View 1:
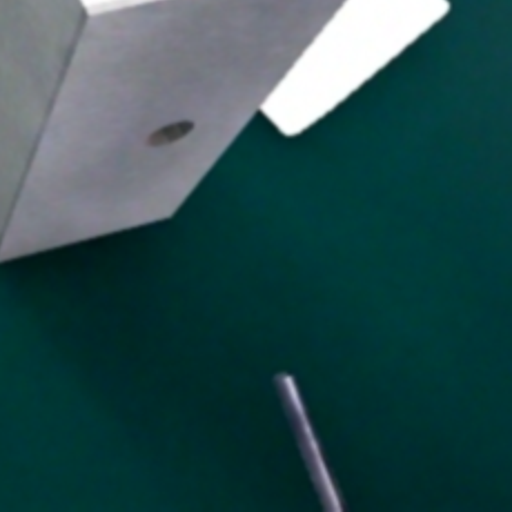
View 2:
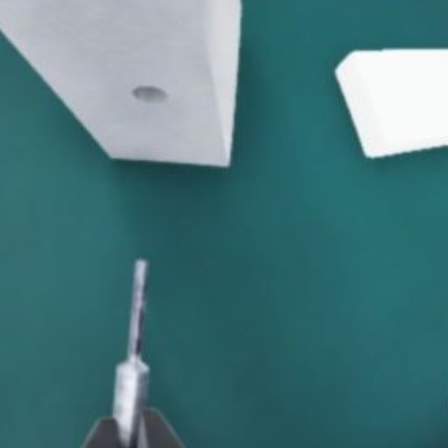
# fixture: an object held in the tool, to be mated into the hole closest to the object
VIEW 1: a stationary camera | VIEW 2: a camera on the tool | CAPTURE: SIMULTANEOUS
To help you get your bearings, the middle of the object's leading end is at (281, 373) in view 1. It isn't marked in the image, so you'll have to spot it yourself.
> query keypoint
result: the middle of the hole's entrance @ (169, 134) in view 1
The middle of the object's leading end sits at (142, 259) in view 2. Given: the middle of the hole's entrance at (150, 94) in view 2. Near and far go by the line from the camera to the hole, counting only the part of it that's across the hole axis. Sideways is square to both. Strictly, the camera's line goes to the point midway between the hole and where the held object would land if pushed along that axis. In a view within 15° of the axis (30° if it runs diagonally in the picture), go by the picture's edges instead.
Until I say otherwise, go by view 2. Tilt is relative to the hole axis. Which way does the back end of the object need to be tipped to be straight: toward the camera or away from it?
The back end needs to be tipped toward the camera.

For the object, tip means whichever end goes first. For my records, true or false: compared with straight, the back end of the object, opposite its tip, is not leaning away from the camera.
False

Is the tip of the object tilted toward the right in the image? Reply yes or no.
no

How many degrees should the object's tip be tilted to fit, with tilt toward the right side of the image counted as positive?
4°

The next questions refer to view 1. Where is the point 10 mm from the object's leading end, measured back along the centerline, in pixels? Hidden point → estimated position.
(319, 469)

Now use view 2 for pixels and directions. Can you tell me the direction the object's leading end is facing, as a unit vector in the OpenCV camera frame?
[0.08, -0.99, -0.09]

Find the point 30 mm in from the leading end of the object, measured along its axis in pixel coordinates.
(127, 423)

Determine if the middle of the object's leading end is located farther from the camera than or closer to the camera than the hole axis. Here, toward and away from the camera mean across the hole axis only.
farther

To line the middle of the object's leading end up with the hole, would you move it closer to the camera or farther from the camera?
closer

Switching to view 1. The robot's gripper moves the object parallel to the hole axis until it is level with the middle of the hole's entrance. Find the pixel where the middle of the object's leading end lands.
(172, 146)

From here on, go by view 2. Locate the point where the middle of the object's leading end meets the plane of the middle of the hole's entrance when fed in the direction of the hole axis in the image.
(164, 106)

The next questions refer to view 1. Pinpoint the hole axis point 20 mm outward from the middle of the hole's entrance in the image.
(244, 291)

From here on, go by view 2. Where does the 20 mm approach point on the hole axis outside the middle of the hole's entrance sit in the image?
(133, 203)
